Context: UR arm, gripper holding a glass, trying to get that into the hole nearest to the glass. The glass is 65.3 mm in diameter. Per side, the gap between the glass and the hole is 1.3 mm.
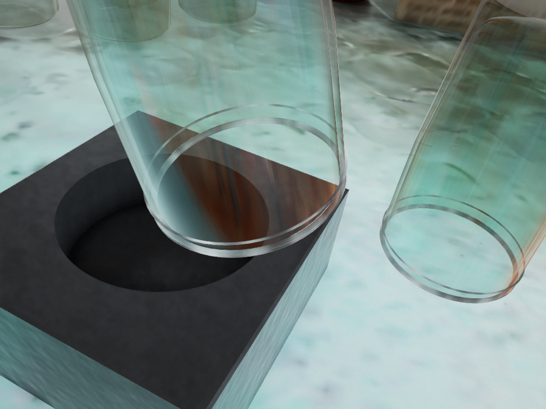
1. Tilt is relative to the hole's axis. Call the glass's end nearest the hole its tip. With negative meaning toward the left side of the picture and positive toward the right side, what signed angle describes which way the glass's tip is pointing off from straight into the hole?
+16°
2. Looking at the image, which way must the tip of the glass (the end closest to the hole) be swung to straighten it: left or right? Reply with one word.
left
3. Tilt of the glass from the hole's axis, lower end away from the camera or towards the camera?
away
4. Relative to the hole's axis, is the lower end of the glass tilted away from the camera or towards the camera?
away
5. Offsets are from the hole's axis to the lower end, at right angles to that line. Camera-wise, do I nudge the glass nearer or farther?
nearer
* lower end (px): (247, 180)
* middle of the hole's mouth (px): (166, 211)
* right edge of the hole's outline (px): (269, 216)
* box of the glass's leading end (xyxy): [151, 120, 347, 259]
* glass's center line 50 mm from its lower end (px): (212, 38)
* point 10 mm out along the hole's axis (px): (166, 187)
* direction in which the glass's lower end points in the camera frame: [0.14, 0.69, 0.71]
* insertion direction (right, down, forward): [-0.12, 0.77, 0.63]
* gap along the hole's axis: 11 mm
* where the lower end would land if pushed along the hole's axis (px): (244, 206)
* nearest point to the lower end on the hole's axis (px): (165, 184)
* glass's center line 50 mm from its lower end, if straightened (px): (265, 28)
